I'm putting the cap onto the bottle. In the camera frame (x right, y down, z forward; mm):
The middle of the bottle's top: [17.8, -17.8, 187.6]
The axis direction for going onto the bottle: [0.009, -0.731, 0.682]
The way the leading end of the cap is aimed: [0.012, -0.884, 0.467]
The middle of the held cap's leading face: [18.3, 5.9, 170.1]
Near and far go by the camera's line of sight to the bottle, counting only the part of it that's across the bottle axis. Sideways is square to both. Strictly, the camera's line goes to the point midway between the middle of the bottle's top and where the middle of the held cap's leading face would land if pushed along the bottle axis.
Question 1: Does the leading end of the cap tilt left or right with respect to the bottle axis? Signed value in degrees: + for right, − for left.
2
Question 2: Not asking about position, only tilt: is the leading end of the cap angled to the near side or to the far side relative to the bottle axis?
near side
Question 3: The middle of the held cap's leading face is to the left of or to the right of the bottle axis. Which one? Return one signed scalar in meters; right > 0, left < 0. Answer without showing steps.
0.000
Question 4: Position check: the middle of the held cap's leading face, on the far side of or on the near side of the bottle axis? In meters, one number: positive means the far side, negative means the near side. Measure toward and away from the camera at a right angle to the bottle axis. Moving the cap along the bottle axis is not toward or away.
0.003
